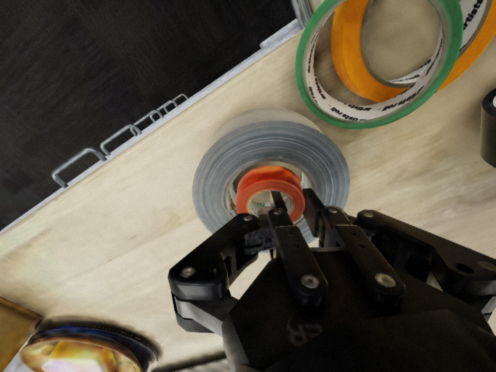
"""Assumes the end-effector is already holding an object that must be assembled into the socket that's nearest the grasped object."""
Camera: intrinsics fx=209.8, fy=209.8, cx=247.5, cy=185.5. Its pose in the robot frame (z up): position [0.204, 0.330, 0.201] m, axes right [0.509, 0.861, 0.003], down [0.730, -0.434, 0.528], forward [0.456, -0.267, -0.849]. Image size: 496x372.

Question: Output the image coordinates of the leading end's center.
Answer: (269, 192)
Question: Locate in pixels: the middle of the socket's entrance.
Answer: (269, 199)
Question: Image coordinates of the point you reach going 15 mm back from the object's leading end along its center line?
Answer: (270, 204)
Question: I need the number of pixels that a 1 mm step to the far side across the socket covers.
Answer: 0.9
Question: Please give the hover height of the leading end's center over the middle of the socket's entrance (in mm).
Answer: 4 mm
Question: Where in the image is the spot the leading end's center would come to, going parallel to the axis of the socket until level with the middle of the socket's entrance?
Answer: (268, 189)
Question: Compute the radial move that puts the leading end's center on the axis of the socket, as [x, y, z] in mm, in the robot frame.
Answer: [10.5, -4.3, 0.0]
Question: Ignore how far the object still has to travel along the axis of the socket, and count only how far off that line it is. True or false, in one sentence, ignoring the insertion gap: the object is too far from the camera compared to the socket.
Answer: False, it is not too far from the camera.
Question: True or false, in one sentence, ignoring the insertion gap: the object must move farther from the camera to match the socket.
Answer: True, it must move farther from the camera.
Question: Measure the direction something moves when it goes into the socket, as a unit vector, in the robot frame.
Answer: [0.00, 0.00, -1.00]
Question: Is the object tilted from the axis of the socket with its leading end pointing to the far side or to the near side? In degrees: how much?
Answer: Near side, 5°
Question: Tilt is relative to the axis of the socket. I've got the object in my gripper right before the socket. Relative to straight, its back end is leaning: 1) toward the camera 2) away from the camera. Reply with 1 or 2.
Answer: 2
